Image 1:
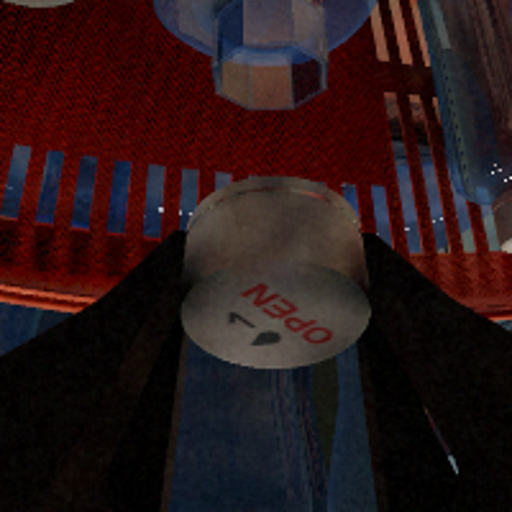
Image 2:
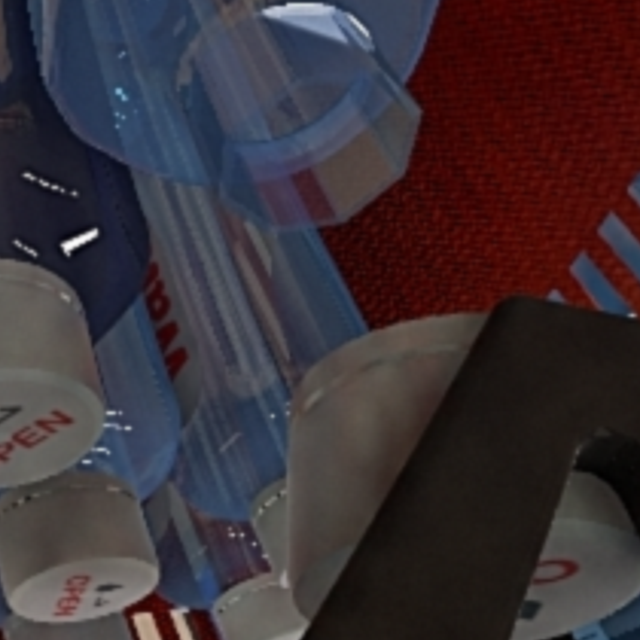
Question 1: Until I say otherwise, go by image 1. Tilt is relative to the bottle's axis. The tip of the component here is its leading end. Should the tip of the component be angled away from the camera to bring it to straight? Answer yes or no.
no
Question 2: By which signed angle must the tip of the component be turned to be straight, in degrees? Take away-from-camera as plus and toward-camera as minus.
-22.5°
